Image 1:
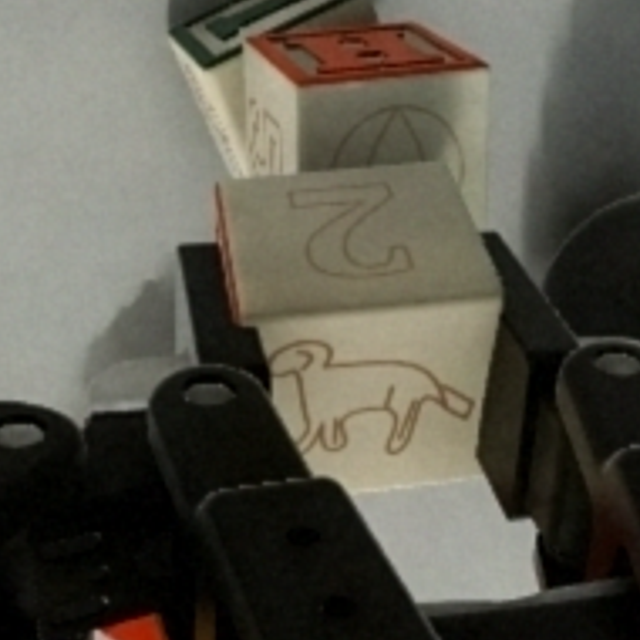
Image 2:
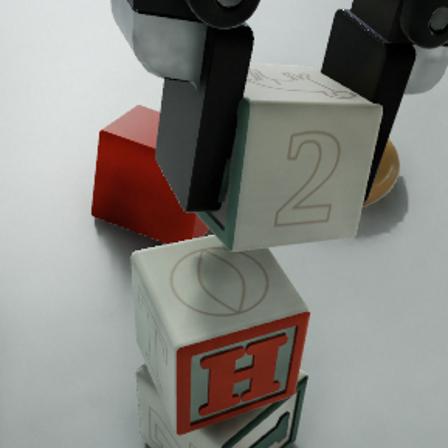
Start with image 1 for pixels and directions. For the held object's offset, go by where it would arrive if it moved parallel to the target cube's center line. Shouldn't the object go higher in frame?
Yes
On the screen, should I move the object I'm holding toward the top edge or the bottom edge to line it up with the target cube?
top
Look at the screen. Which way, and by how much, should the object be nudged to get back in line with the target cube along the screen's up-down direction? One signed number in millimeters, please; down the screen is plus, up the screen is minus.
-8.0 mm
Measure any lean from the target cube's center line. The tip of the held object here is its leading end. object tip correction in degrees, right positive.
-8
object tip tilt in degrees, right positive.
8
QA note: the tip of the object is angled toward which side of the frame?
Right
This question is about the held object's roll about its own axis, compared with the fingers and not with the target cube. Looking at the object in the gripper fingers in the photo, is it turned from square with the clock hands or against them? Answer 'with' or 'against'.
against
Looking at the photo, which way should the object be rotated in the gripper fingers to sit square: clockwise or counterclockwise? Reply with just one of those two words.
clockwise
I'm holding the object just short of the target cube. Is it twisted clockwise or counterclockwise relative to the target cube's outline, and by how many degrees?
Counterclockwise, 2 degrees.
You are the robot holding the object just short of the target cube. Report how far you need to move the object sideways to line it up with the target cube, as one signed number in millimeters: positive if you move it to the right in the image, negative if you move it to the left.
+12.6 mm
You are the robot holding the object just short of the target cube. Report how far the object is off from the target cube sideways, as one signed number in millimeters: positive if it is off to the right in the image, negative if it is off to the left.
-12.6 mm
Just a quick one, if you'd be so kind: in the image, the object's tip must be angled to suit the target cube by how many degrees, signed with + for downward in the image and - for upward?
+12°
